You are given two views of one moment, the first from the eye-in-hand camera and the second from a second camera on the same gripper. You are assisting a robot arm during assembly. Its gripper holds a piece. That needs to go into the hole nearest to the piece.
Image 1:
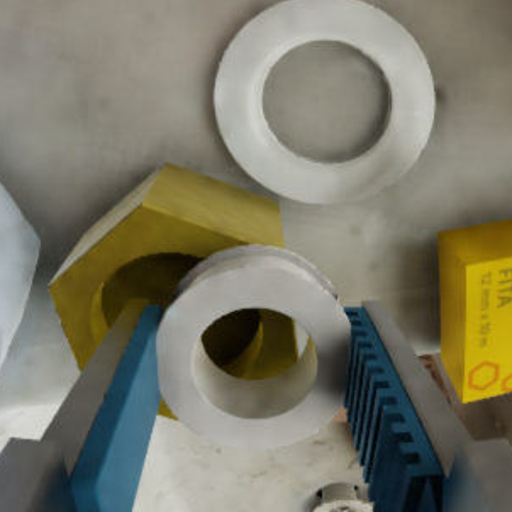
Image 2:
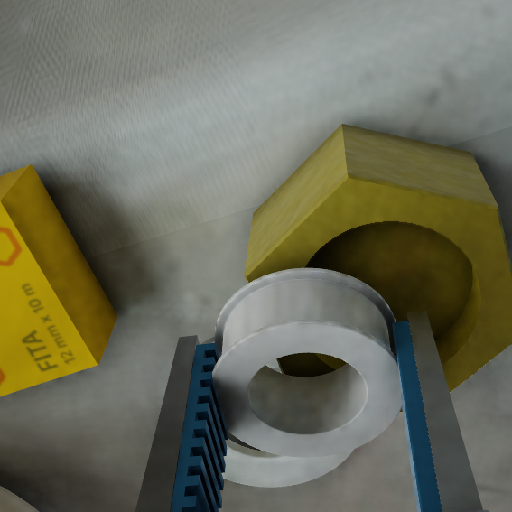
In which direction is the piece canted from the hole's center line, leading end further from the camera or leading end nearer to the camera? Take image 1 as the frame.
further
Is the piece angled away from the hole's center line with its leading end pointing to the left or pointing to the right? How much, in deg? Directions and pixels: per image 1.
right, 1°
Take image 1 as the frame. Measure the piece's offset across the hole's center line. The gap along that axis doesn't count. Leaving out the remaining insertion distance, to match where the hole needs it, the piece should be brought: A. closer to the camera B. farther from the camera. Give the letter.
B
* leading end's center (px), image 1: (254, 332)
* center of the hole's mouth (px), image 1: (175, 332)
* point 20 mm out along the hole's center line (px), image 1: (161, 392)
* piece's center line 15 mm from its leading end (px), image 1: (254, 365)
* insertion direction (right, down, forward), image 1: [0.00, -0.50, 0.87]
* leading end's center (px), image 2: (305, 338)
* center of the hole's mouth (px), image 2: (387, 305)
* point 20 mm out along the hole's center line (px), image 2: (396, 362)
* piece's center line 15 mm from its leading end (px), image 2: (307, 393)
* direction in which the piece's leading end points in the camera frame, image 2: [0.00, -0.61, 0.79]
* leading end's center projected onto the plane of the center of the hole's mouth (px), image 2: (305, 327)
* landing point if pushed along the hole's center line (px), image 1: (254, 321)
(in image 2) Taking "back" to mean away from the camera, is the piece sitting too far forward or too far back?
too far back
